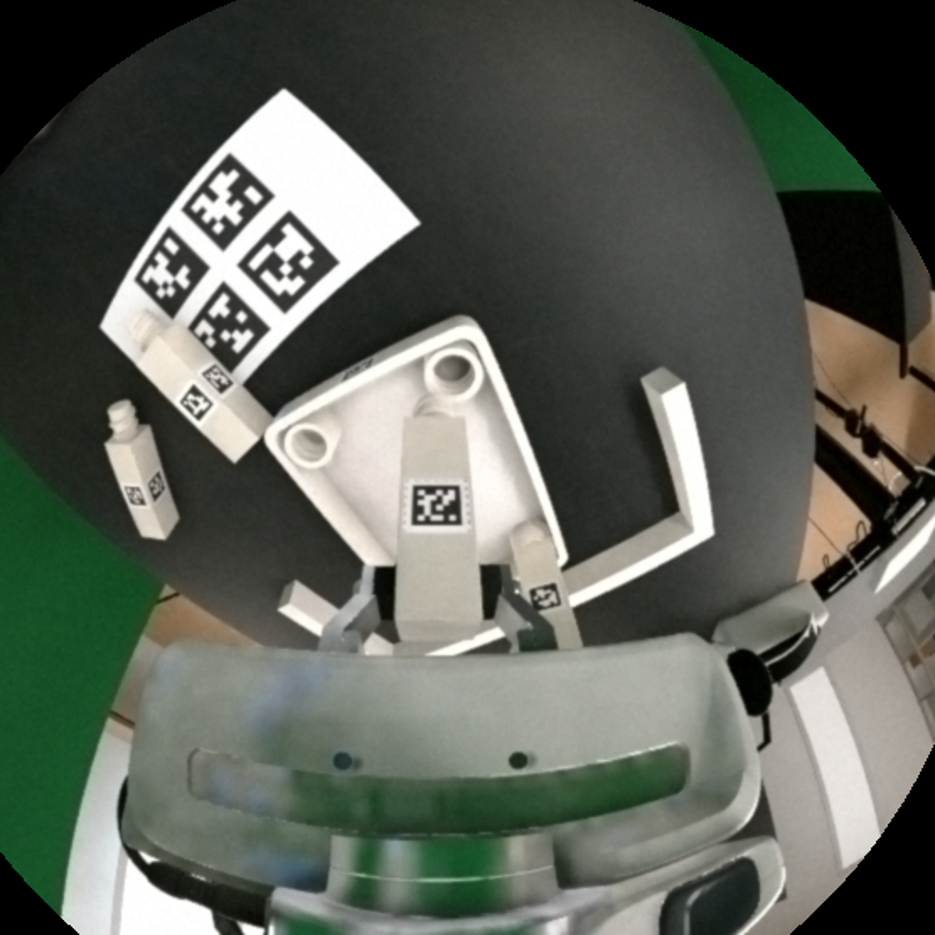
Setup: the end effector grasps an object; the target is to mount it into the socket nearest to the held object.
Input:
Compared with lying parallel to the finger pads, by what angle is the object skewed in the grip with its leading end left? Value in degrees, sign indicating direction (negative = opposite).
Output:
0
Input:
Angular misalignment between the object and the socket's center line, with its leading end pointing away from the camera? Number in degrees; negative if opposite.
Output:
-16
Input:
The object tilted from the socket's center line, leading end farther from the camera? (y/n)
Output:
No
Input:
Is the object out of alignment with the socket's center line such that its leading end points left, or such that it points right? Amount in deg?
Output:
2 deg right
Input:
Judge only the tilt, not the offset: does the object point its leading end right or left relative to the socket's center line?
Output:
Right
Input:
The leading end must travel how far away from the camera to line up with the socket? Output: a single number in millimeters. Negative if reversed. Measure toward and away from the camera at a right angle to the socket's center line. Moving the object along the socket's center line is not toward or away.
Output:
-15.6
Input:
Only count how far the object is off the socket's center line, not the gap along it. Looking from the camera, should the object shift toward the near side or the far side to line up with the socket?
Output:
Near side
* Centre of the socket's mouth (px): (453, 375)
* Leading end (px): (434, 405)
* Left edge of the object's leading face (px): (416, 407)
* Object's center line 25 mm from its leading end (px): (434, 437)
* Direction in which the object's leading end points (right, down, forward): [-0.01, -0.83, 0.55]
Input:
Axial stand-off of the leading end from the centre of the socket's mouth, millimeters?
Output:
Hard to tell at this size: roughly 0 to 8 mm. A closer look would help.
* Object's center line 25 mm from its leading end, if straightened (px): (434, 425)
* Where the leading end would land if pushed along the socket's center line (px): (433, 402)
